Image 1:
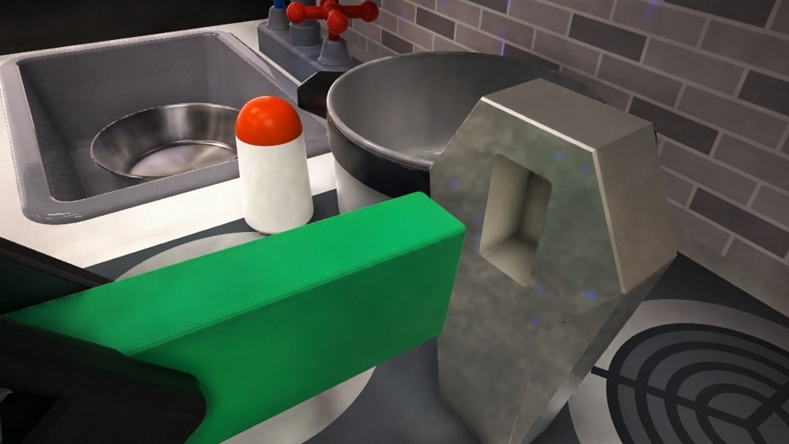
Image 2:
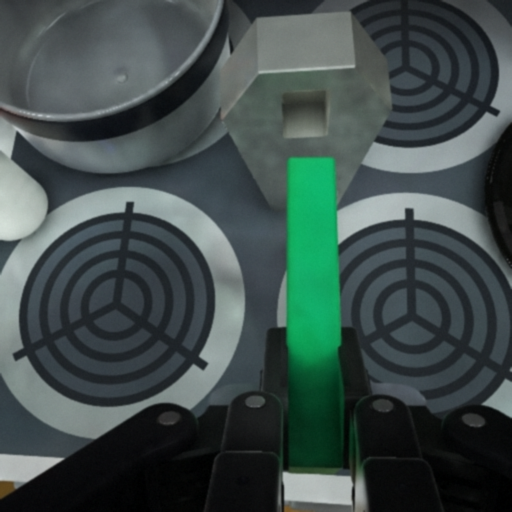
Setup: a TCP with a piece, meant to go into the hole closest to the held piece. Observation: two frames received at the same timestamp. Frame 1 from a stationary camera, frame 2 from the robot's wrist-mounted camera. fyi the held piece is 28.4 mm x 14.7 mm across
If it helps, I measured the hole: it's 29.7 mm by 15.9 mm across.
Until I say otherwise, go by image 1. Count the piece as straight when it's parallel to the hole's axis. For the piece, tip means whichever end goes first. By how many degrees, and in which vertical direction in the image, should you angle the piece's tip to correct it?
5° up
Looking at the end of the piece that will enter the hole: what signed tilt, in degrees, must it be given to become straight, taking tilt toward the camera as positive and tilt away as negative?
2°
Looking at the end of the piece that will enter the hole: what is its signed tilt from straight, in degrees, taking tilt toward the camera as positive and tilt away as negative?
-2°
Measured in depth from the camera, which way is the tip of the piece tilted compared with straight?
Away from the camera
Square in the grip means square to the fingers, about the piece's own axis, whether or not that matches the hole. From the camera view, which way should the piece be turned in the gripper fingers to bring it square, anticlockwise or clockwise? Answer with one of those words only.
anticlockwise
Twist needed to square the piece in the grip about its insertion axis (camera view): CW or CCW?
CCW
